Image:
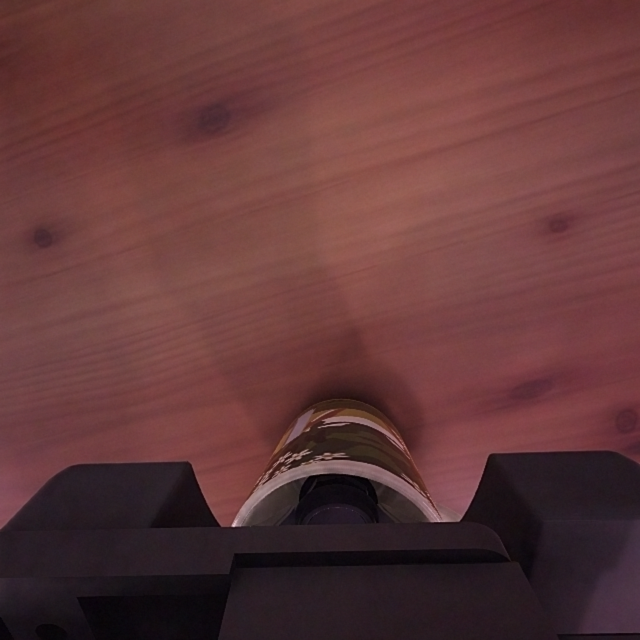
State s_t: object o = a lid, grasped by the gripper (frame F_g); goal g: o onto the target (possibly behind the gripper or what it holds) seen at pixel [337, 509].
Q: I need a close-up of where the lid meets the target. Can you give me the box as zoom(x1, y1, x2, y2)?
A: zoom(250, 440, 390, 580)
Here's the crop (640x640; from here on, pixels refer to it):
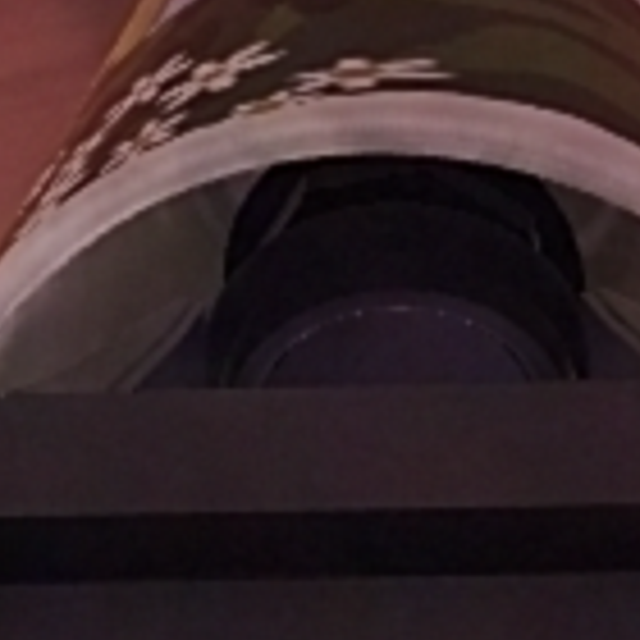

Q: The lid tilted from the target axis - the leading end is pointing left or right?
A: left

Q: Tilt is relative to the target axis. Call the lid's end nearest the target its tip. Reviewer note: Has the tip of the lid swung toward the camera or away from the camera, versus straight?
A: The tip has swung 9° toward the camera.

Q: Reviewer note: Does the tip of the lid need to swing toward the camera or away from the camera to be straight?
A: The tip needs to swing 9° away from the camera.

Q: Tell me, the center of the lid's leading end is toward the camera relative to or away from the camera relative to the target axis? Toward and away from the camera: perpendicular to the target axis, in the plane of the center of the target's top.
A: away
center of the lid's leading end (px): [395, 361]
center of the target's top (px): [399, 316]
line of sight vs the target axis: 36°
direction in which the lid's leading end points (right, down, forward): [0.01, -0.27, 0.96]
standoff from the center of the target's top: 4.8 mm
